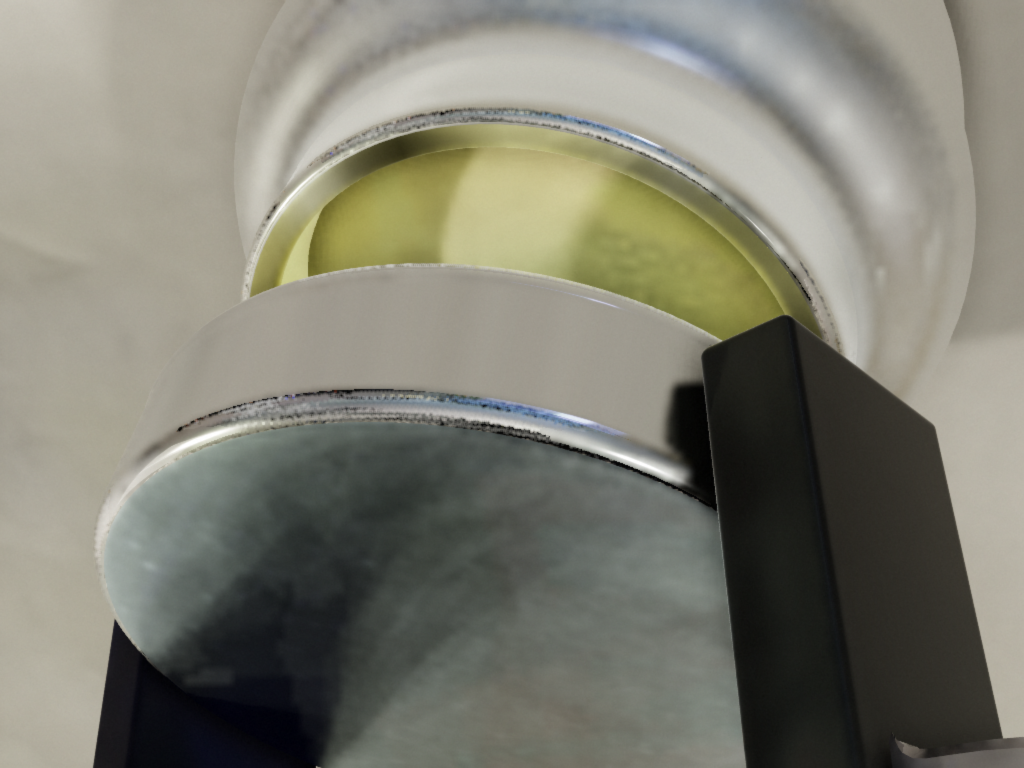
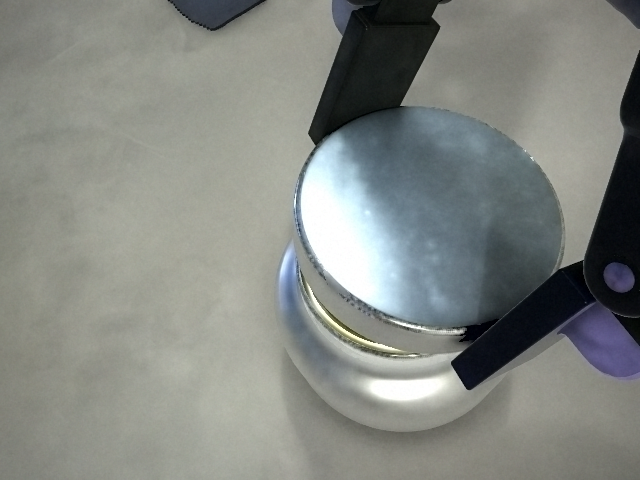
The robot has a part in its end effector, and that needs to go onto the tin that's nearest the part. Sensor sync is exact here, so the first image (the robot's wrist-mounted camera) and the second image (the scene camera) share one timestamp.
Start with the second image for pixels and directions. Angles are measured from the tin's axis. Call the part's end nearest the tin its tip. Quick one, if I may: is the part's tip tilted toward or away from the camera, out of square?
Toward
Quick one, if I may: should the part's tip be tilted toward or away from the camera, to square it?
Away
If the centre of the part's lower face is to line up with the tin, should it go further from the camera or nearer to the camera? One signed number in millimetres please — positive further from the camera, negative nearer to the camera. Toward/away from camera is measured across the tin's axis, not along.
0
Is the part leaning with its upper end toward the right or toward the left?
Its upper end is leaning toward the right.
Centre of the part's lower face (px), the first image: [495, 526]
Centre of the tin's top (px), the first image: [526, 396]
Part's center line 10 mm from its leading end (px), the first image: [475, 624]
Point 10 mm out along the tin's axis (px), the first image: [500, 467]
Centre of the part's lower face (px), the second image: [418, 232]
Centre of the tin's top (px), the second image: [399, 253]
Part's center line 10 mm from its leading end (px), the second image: [427, 211]
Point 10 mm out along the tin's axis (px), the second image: [399, 236]
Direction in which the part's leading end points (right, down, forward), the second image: [-0.05, 0.50, 0.87]
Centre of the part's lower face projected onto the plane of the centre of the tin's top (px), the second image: [415, 254]
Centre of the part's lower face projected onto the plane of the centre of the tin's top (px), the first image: [529, 433]
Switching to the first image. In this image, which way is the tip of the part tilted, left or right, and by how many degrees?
Left, 7 degrees
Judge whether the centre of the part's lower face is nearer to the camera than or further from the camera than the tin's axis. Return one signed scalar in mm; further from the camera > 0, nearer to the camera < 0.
4
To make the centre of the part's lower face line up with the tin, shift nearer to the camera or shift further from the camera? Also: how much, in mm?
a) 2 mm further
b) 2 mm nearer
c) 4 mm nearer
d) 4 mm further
c
